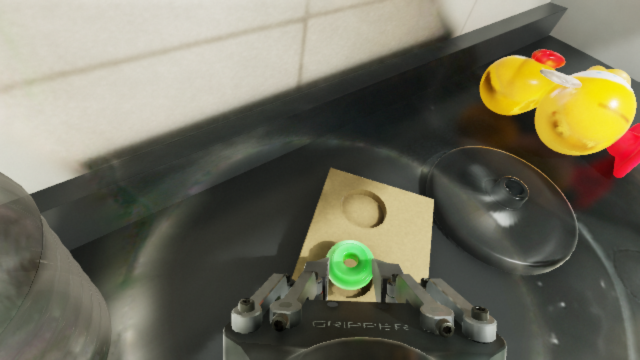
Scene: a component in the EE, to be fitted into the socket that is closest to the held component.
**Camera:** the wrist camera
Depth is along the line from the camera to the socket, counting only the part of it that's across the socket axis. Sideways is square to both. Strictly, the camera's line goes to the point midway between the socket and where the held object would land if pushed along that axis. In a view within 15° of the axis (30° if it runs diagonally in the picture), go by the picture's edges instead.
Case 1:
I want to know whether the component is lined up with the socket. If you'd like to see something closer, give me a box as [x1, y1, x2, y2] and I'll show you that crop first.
[290, 220, 410, 340]
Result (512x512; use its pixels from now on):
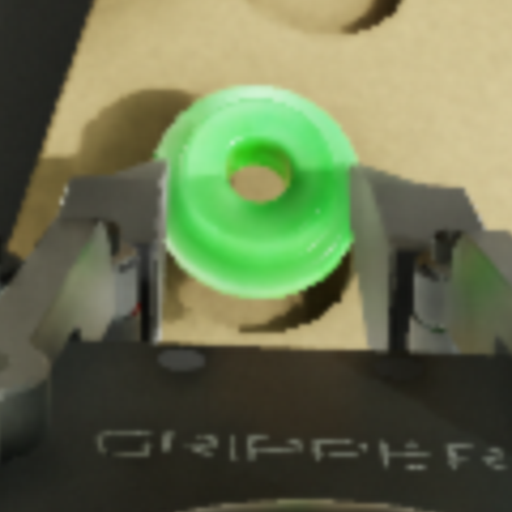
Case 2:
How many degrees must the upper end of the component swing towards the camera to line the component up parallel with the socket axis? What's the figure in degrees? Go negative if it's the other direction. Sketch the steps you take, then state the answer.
Lower end at (255,195)
10 mm back along its center line: (257,174)
If it were straight, that would be at (269,167)
The difference has a component of 11.2 px nearer to the camera
At about 5.76 px/mm, that's 11.2 / 5.76 = 1.9 mm
Its upper end leans asin(1.9 / 10) = 11° that way, so its lower end points further from the camera
Answer: -11
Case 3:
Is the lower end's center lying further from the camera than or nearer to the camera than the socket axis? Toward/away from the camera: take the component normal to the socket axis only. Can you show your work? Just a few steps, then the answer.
Lower end at (255,195), socket at (250,218)
Gap along the axis ≈ 13.1 mm
Pushed straight in, it lands at (238,229)
Its miss has a component of 15.6 px nearer to the camera
Scale that way ≈ 5.46 px/mm
Offset = 15.6 / 5.46 = 2.9 mm
Answer: Nearer
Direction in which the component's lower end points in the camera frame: [0.04, 0.53, 0.85]
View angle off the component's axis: 18°
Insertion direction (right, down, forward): [-0.15, 0.62, 0.77]
